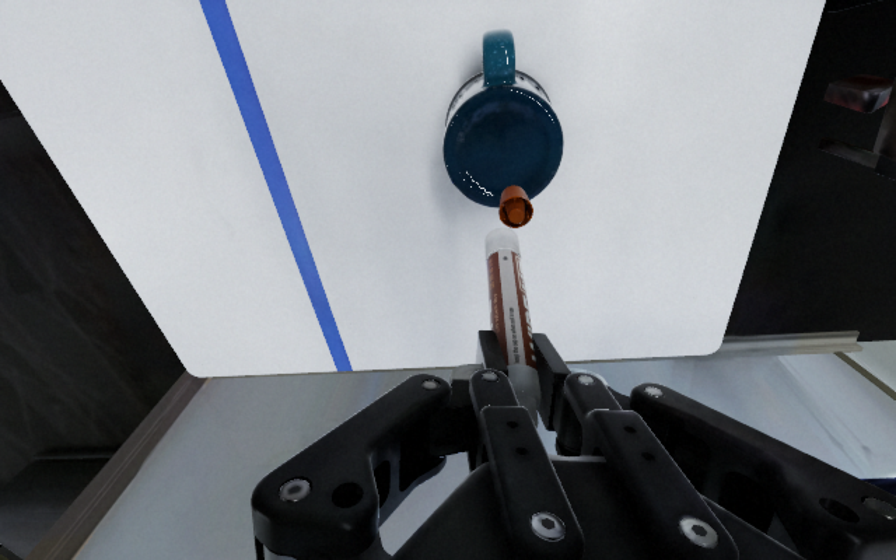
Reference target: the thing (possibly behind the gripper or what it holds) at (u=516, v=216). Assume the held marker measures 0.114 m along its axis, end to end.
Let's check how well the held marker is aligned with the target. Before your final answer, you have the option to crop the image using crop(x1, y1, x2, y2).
crop(430, 150, 570, 290)
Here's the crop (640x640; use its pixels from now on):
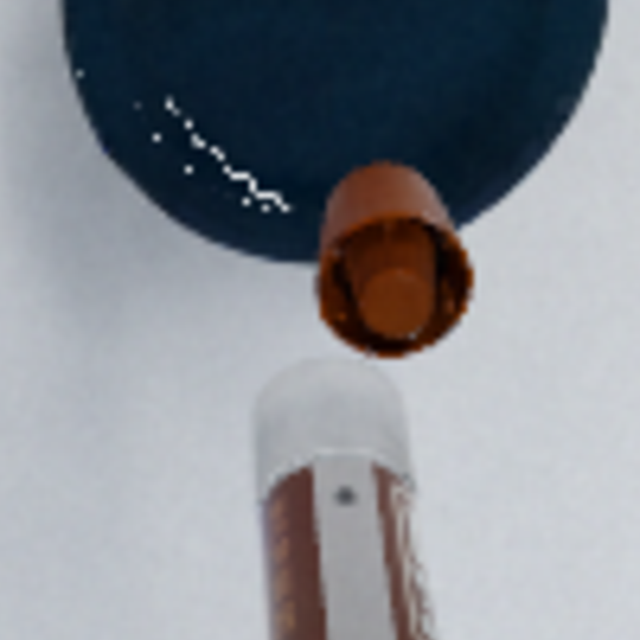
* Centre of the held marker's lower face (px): (327, 417)
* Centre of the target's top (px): (397, 306)
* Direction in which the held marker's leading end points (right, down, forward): [0.02, -0.71, 0.70]
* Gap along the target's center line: 9.9 mm
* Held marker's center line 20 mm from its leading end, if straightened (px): (334, 502)
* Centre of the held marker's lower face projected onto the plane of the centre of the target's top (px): (324, 379)
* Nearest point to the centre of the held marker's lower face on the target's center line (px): (403, 342)
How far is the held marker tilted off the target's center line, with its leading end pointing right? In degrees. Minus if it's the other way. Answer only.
0
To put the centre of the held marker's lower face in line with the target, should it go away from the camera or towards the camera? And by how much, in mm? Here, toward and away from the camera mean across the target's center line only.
8.0 mm towards
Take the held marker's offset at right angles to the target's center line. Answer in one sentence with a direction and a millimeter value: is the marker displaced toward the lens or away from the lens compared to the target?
It is displaced 8.0 mm away from the lens.
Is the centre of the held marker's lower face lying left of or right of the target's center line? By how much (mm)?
9.5 mm left
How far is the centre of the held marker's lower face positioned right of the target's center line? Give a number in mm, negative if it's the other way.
-9.5
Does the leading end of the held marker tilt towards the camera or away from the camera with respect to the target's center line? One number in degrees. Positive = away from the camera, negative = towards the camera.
-13
